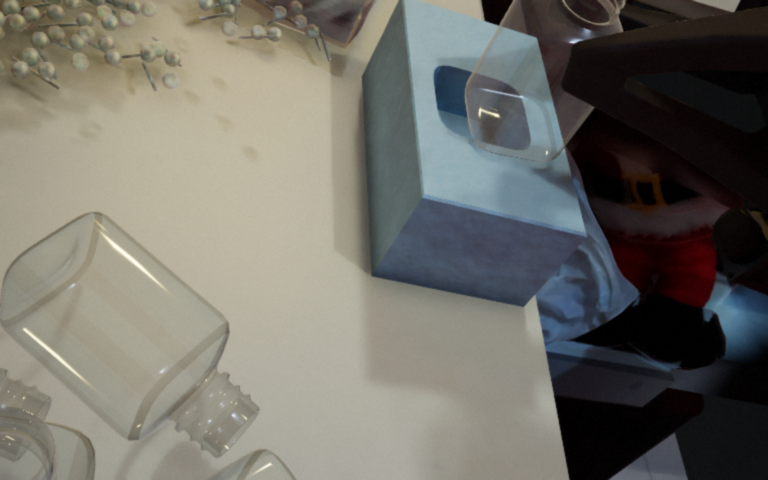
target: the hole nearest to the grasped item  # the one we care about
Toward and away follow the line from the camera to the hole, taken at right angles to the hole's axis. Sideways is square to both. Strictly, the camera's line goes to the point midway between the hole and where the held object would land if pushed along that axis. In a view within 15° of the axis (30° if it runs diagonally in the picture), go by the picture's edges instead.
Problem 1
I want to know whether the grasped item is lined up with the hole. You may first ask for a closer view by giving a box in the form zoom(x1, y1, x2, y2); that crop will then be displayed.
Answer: zoom(310, 0, 660, 350)
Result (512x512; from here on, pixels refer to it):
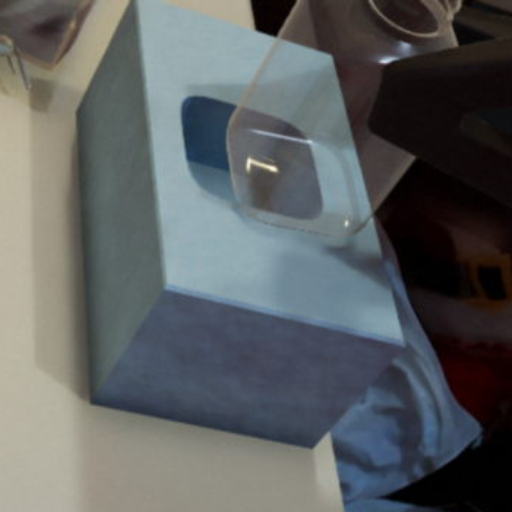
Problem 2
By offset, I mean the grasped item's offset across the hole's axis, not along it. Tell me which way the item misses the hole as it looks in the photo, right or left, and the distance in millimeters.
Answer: Right, 9.5 millimeters
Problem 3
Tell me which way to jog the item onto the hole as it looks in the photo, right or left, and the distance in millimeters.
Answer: Left, 9.5 millimeters
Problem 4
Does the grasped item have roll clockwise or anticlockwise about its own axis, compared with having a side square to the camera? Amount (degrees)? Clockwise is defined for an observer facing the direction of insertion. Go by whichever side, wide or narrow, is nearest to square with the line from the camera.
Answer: 32° anticlockwise
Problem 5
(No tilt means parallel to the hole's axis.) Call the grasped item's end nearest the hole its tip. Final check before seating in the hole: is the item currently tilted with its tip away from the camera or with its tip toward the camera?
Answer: It is tilted with its tip 5° away from the camera.
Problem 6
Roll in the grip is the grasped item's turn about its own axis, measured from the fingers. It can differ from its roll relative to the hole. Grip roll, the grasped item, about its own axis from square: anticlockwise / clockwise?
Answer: Anticlockwise
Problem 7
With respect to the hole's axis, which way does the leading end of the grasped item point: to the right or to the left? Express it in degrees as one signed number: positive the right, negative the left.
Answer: 1
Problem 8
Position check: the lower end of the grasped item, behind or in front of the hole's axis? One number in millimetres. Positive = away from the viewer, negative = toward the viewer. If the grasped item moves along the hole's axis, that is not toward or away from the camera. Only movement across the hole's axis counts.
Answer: -2.5
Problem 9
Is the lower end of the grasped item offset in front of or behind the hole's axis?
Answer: In front
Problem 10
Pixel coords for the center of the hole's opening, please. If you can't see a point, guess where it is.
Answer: (251, 156)
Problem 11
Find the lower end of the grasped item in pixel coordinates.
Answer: (289, 183)
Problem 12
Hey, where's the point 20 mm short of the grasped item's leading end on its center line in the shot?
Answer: (334, 114)
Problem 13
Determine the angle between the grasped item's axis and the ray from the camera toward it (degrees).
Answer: 51
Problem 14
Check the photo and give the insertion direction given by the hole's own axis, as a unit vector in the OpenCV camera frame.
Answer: [-0.37, 0.60, 0.71]
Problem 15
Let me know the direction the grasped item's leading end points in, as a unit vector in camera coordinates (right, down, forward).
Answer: [-0.32, 0.56, 0.77]
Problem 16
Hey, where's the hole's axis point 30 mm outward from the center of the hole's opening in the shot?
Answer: (323, 45)
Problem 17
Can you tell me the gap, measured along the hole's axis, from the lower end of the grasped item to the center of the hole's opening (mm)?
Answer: 1.3
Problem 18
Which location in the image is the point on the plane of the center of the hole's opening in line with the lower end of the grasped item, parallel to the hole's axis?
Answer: (286, 187)
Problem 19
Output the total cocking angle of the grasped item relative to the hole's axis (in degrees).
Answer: 5
